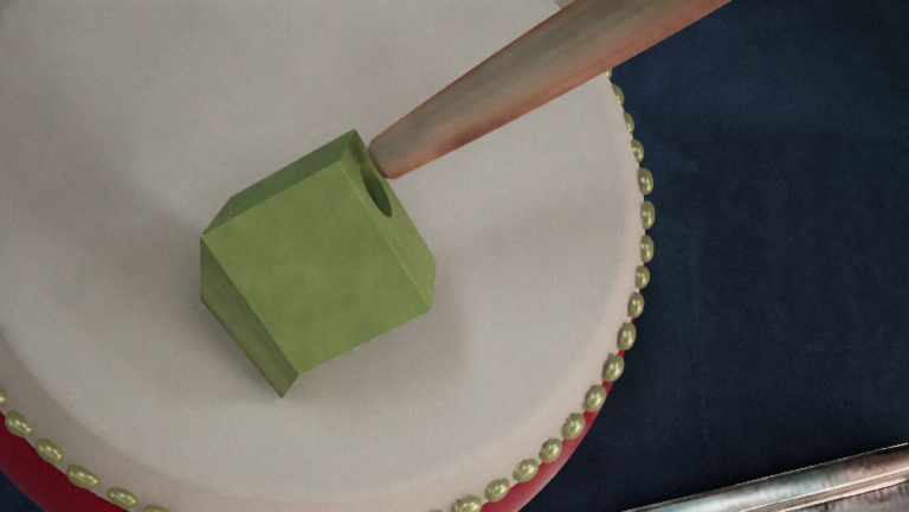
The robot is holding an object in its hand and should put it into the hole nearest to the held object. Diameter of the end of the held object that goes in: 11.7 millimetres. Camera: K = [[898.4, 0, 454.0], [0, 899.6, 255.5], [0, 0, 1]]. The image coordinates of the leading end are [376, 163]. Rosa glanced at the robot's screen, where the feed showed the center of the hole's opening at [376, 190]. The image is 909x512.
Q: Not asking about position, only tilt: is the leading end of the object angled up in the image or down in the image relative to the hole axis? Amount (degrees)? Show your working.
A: Leading end at [376, 163]
50 mm back along its center line: [593, 34]
If it were straight, that would be at [598, 43]
The difference has a component of 10.6 px up in the image
At about 5.22 px/mm, that's 10.6 / 5.22 = 2.0 mm
Its rear end leans asin(2.0 / 50) = 2° that way, so its leading end points down in the image
Final answer: Down, 2 degrees

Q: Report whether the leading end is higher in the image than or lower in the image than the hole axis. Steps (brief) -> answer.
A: Leading end at [376, 163], hole at [376, 190]
Gap along the axis ≈ 3.1 mm
Pushed straight in, it lands at [364, 170]
Its miss has a component of 23.0 px up in the image
Scale that way ≈ 4.9 px/mm
Offset = 23.0 / 4.9 = 4.7 mm
Final answer: Higher

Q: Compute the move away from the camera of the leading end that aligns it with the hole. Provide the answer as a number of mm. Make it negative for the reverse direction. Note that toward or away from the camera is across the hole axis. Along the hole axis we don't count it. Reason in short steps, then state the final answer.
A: Leading end at [376, 163], hole at [376, 190]
Gap along the axis ≈ 3.1 mm
Pushed straight in, it lands at [364, 170]
Its miss has a component of 1.1 px closer to the camera
Scale that way ≈ 1.27 px/mm
Offset = 1.1 / 1.27 = 0.9 mm
Final answer: 0.9

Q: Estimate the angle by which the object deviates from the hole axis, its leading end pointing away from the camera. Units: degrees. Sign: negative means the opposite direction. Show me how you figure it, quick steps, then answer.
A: If it were straight, the object would be seen about 76° from end-on
It's seen about 79° from end-on
Its rear end leans 79 - 76 = 3° farther from the camera, so its leading end points closer to the camera
Final answer: -3
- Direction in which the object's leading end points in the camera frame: [-0.86, 0.49, 0.16]
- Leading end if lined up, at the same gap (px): [388, 183]
